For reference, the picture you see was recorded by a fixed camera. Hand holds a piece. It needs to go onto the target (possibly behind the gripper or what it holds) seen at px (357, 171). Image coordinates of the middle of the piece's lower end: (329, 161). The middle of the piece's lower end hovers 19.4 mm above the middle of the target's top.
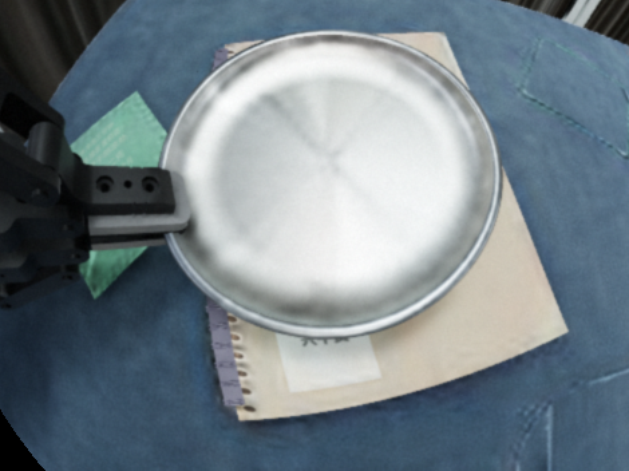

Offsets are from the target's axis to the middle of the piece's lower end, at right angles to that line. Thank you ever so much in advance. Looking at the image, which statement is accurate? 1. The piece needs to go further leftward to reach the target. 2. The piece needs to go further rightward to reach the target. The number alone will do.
2
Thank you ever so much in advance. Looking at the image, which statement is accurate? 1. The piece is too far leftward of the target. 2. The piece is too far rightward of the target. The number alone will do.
1
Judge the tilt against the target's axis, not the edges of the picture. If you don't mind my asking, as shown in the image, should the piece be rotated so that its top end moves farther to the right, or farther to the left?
Its top end should move 3° farther to the right.
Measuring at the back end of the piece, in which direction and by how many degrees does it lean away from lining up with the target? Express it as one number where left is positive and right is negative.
+3°
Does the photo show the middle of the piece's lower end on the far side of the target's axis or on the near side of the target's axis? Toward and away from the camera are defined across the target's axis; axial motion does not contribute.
Near side
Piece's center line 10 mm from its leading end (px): (328, 147)
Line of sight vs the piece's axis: 32°
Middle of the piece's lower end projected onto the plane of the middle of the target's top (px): (329, 183)
